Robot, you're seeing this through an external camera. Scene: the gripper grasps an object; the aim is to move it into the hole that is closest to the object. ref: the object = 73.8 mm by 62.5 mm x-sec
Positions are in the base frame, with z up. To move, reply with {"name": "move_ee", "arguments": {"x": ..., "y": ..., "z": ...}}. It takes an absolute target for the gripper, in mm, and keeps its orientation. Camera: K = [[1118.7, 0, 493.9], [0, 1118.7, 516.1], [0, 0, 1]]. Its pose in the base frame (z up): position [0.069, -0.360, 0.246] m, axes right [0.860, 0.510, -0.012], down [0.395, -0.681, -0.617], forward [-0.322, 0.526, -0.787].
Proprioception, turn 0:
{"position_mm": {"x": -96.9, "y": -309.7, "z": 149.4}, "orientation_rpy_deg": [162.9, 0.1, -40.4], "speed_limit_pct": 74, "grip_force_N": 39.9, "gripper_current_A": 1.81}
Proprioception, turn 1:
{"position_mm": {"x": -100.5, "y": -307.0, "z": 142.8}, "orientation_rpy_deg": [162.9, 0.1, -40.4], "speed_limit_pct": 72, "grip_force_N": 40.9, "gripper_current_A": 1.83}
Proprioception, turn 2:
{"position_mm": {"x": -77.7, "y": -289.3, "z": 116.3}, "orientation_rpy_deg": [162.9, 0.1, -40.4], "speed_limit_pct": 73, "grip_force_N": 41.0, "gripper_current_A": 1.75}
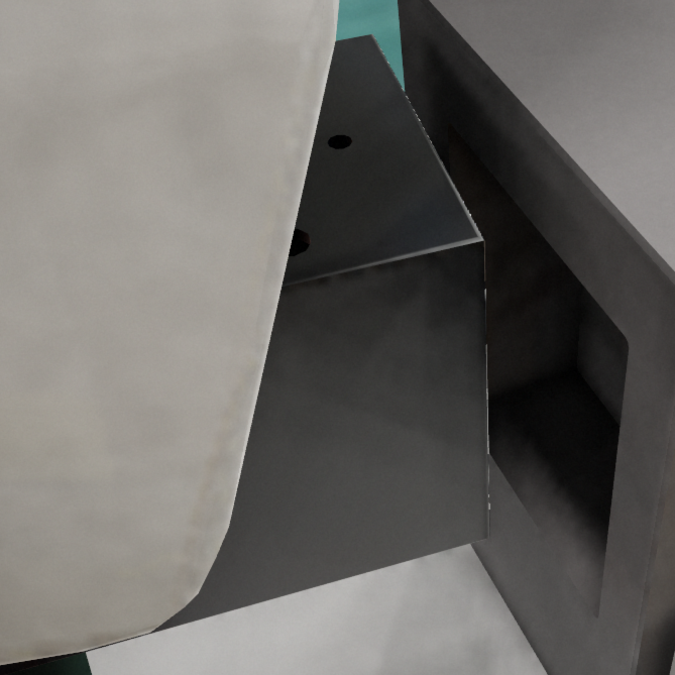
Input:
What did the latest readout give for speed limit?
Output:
73%
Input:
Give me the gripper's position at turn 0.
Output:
{"x": -96.9, "y": -309.7, "z": 149.4}
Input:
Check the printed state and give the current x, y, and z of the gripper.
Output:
{"x": -77.7, "y": -289.3, "z": 116.3}
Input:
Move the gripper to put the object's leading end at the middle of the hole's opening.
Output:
{"name": "move_ee", "arguments": {"x": -58.8, "y": -287.5, "z": 101.4}}
